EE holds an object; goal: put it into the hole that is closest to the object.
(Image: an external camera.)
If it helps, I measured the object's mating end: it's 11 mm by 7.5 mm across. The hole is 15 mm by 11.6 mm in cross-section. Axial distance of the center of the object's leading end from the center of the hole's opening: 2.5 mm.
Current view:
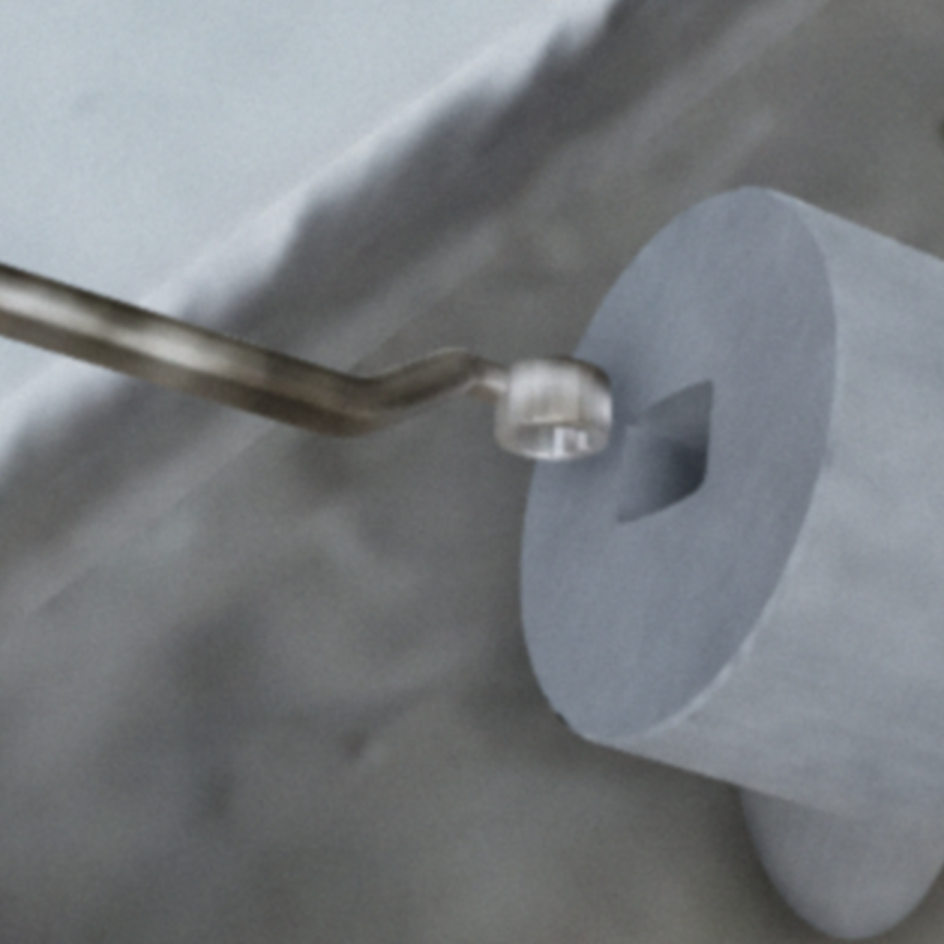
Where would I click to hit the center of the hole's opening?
(664, 452)

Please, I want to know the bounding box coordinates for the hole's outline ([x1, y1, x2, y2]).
[614, 372, 715, 530]

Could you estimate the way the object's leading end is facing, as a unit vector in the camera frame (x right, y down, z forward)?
[0.90, 0.32, 0.29]

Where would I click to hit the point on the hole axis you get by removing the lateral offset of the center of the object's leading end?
(641, 444)

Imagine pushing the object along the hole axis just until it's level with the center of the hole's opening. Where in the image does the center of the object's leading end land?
(627, 429)

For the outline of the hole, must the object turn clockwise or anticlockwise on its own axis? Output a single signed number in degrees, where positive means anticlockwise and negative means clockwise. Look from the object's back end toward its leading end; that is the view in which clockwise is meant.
-1

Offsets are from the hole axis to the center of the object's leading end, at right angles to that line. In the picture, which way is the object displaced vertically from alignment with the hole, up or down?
Up

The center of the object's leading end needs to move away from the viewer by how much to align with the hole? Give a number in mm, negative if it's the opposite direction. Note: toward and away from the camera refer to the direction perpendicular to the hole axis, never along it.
-8

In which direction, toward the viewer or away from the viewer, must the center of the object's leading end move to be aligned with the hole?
Toward

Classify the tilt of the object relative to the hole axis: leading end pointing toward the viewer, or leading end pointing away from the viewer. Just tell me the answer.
Toward

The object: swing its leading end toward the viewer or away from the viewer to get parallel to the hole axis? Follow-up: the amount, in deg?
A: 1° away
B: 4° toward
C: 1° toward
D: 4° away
D

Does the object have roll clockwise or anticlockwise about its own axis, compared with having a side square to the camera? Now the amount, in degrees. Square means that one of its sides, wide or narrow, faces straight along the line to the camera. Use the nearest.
Anticlockwise, 26°

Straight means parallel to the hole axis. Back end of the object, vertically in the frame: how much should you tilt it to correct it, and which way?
3°, up
